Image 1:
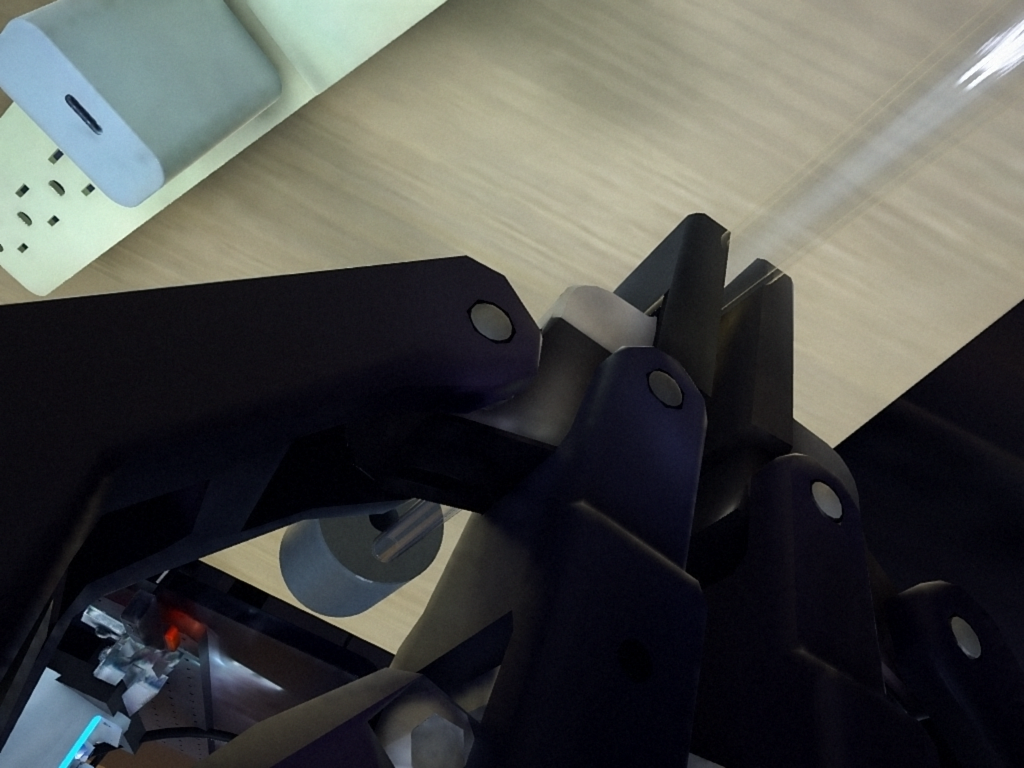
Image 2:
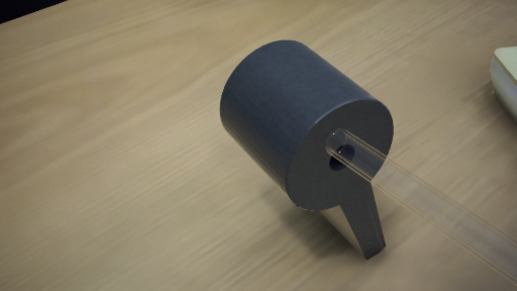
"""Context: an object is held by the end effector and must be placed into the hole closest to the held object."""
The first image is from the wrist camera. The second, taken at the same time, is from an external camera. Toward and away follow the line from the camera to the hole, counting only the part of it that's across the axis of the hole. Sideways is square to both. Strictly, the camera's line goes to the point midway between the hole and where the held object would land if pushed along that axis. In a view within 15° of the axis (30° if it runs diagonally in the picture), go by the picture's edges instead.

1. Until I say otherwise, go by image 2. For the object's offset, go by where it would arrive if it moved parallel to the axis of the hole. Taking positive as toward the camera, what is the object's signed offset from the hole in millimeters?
+11 mm

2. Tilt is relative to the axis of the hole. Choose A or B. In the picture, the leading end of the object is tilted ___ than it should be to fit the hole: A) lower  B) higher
A

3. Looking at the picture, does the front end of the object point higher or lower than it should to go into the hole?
lower

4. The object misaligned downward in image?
No

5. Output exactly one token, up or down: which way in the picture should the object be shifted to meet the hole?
down

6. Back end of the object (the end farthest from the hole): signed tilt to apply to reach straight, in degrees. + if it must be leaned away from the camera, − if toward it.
3°
